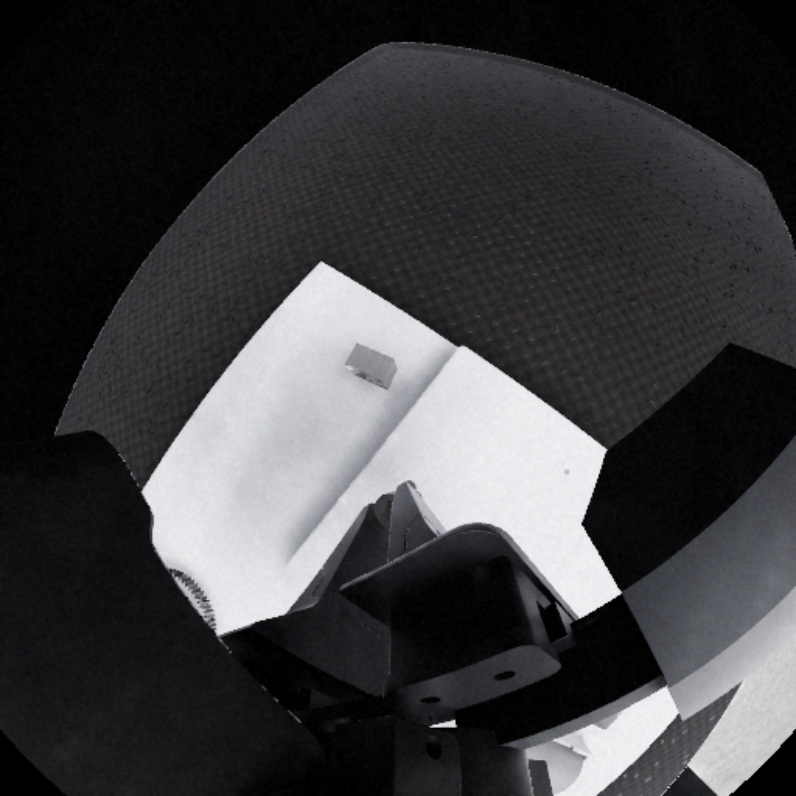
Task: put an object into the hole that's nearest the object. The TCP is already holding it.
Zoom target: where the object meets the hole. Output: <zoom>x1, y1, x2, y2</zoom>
<zoom>330, 410, 490, 570</zoom>
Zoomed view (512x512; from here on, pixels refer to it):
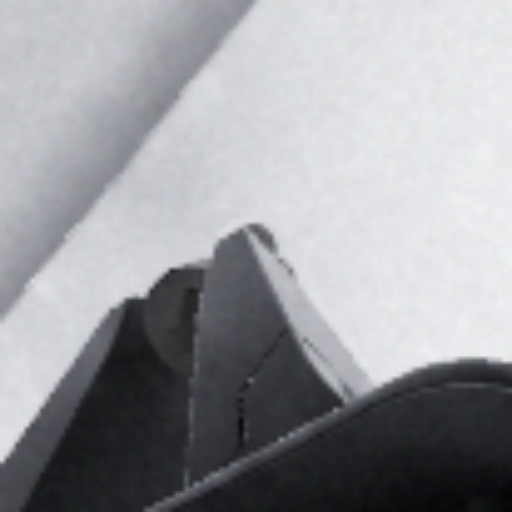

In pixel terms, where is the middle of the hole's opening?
(246, 250)

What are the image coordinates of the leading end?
(270, 284)

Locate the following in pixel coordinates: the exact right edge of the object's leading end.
(299, 285)

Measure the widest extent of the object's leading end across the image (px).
61 px

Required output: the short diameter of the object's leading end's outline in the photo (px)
57 px

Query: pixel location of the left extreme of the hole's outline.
(215, 250)

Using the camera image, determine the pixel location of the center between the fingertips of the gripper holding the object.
(200, 301)

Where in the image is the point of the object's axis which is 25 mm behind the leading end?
(203, 316)

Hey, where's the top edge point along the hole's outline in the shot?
(246, 220)

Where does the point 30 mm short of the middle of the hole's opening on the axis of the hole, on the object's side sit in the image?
(225, 247)

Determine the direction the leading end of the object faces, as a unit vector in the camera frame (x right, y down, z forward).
[0.35, 0.12, 0.93]

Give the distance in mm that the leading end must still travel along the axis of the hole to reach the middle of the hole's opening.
Can't tell exactly from nearly end-on: probably 4 to 22 mm. A look from the side would settle it.

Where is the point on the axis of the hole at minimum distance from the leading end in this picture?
(237, 249)

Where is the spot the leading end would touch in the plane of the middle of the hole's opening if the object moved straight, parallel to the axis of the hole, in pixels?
(276, 282)

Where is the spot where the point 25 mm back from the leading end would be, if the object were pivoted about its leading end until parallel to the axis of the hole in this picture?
(256, 288)

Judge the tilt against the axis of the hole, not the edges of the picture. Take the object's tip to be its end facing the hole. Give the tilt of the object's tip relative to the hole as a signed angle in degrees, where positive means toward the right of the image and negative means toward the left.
+14°

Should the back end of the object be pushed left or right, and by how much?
Right, 14°

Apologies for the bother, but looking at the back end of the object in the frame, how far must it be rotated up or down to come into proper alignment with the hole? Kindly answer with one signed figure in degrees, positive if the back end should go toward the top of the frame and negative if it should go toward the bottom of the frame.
+8°

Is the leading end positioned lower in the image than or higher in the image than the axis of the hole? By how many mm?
lower, 4.8 mm

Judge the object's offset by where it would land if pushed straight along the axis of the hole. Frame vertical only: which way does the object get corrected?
Toward the top
